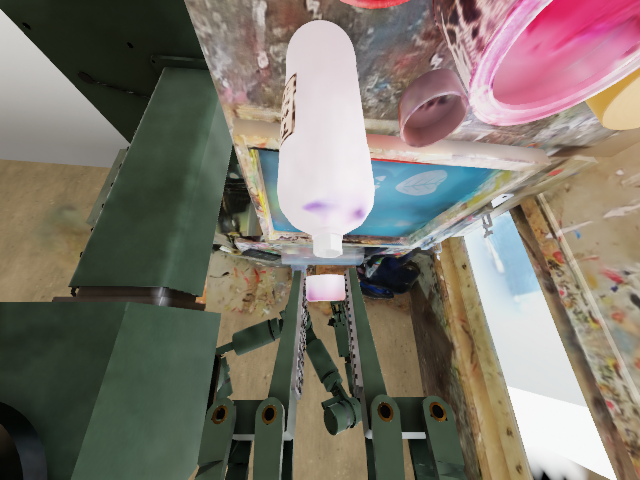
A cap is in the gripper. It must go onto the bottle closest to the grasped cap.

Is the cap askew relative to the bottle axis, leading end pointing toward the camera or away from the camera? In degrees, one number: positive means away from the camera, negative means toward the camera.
-4
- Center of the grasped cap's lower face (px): (325, 277)
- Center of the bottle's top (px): (328, 253)
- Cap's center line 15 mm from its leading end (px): (326, 299)
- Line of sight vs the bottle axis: 72°
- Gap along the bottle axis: 19.3 mm
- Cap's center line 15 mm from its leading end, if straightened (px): (325, 299)
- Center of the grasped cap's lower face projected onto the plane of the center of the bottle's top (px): (324, 251)
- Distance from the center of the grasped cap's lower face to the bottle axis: 5.9 mm
